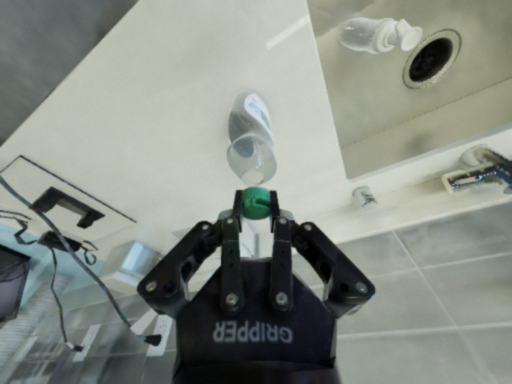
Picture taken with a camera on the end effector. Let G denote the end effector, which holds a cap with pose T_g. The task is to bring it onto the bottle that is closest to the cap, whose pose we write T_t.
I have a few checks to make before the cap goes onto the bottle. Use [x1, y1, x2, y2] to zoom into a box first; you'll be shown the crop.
[200, 120, 300, 220]
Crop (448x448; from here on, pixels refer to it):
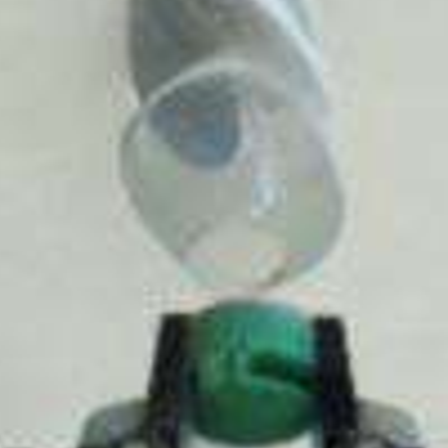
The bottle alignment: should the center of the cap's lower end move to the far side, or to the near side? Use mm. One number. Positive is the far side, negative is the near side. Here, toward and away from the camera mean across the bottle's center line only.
-2.1
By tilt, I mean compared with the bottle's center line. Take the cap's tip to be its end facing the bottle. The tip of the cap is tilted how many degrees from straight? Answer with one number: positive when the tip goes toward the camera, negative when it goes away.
+10.6°
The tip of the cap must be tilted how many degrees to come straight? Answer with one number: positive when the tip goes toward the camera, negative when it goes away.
-10.6°
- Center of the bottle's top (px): (235, 254)
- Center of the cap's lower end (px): (250, 336)
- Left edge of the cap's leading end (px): (183, 336)
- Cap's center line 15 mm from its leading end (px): (250, 395)
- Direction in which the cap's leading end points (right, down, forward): [0.00, -0.82, 0.57]
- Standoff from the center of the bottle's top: 26.3 mm
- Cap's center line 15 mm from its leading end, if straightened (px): (251, 388)
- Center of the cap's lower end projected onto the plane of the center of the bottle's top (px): (248, 260)
